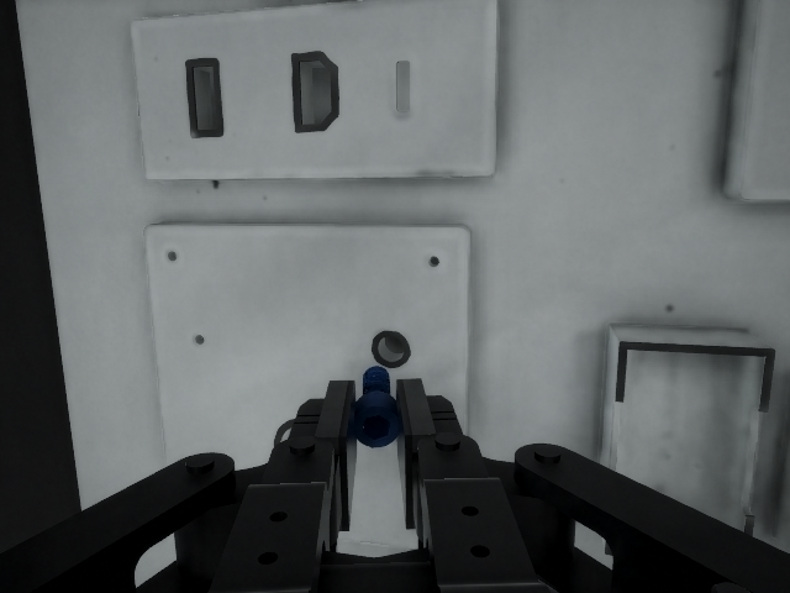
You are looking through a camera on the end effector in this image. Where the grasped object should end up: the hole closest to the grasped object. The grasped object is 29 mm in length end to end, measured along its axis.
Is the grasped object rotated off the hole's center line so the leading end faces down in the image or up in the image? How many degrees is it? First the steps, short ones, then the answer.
Leading end at [376, 377]
20 mm back along its center line: [376, 410]
If it were straight, that would be at [357, 401]
The difference has a component of 9.2 px down in the image
At about 3.44 px/mm, that's 9.2 / 3.44 = 2.7 mm
Its back end leans asin(2.7 / 20) = 8° that way, so its leading end points up in the image
Answer: Up, 8°

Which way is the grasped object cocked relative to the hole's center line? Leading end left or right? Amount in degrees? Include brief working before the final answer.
Leading end at [376, 377]
20 mm back along its center line: [376, 410]
If it were straight, that would be at [357, 401]
The difference has a component of 17.5 px right
At about 3.53 px/mm, that's 17.5 / 3.53 = 5.0 mm
Its back end leans asin(5.0 / 20) = 14° that way, so its leading end points left
Answer: Left, 14°

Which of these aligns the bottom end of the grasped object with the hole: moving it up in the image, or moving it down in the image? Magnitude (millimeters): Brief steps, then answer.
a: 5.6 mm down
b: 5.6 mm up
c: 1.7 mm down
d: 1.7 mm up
Leading end at [376, 377], hole at [390, 349]
Gap along the axis ≈ 11.4 mm
Pushed straight in, it lands at [384, 365]
Its miss has a component of 16.5 px down in the image
Scale that way ≈ 2.95 px/mm
Offset = 16.5 / 2.95 = 5.6 mm
Answer: b
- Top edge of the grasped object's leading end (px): [376, 365]
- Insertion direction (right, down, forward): [0.22, -0.20, 0.96]
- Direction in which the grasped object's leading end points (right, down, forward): [-0.03, -0.33, 0.94]
